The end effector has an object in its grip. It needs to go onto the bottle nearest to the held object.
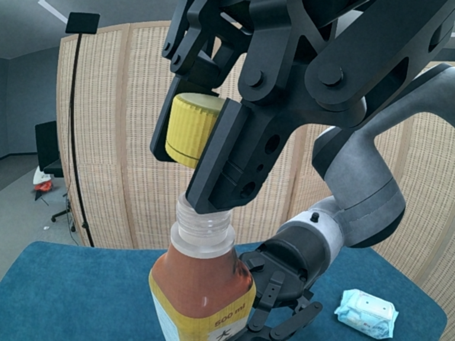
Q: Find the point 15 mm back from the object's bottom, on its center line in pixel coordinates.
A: (211, 117)

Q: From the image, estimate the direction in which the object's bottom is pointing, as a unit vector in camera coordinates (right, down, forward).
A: [-0.26, 0.84, 0.47]

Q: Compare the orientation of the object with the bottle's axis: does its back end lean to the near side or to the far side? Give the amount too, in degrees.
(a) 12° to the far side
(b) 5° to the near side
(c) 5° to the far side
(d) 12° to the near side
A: d

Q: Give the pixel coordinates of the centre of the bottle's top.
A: (204, 198)

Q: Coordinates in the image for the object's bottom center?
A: (202, 152)

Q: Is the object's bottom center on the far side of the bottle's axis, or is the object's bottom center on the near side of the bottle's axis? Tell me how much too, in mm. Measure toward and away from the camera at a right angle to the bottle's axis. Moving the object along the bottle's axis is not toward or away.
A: Near side, 4.8 mm

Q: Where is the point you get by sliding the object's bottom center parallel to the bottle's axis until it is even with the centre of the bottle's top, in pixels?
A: (200, 203)

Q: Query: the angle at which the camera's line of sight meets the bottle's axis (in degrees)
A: 64°

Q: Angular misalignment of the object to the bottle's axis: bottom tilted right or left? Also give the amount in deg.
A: Left, 9°

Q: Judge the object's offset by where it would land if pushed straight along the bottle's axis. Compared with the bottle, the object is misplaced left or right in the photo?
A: Left

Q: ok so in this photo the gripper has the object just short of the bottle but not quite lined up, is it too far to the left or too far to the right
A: too far to the left

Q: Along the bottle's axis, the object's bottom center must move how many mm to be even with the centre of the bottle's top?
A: 23.3 mm

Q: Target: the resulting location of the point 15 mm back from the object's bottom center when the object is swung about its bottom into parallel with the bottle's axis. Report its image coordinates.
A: (205, 115)

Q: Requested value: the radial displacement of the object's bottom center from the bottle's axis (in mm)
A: 5.1 mm
